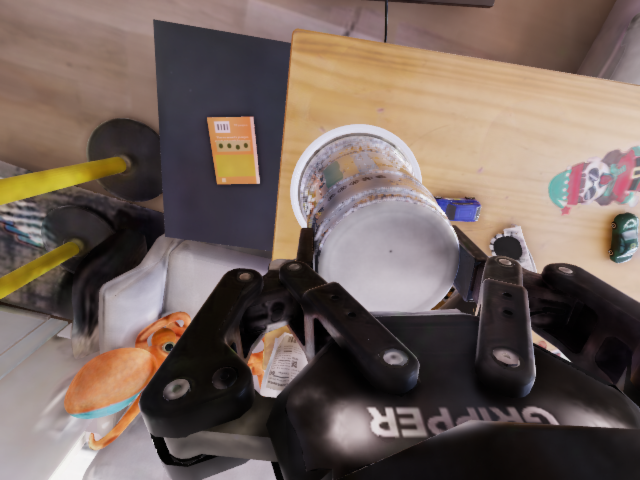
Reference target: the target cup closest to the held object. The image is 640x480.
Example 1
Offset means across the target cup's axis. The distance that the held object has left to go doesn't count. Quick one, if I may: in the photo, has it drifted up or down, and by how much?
Up, 5.4 mm
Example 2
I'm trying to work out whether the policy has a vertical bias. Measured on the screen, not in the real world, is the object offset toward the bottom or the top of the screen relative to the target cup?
Top
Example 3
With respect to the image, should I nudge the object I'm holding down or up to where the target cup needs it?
down
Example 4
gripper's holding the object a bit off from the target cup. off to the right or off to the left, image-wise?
to the left
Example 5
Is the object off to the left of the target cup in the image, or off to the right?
It's off to the left.
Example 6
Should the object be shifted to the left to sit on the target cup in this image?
No
